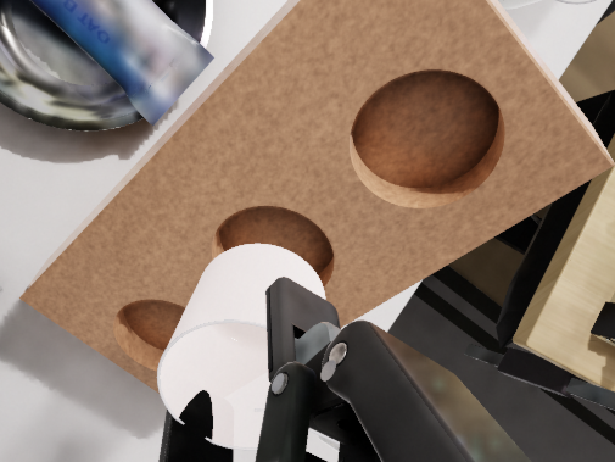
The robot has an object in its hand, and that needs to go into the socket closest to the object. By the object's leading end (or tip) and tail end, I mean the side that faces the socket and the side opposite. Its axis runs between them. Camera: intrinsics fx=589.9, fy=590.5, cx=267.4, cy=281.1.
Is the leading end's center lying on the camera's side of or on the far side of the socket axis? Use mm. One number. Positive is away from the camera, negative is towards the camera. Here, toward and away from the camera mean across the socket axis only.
0
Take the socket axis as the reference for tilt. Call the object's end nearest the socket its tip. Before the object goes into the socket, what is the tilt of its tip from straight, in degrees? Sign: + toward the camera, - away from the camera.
-8°
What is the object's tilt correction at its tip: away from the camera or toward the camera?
The tip needs 8° toward the camera.
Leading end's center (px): (262, 296)
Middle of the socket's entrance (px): (272, 258)
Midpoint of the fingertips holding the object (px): (249, 344)
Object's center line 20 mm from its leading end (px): (254, 330)
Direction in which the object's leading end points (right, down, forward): [0.12, -0.53, 0.84]
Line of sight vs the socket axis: 39°
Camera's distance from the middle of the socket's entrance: 22.2 cm
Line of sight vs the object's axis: 34°
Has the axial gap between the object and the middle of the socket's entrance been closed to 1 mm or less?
No
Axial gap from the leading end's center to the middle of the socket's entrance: 22 mm
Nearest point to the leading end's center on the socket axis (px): (262, 297)
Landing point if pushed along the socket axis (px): (272, 257)
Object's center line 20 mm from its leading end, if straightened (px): (252, 336)
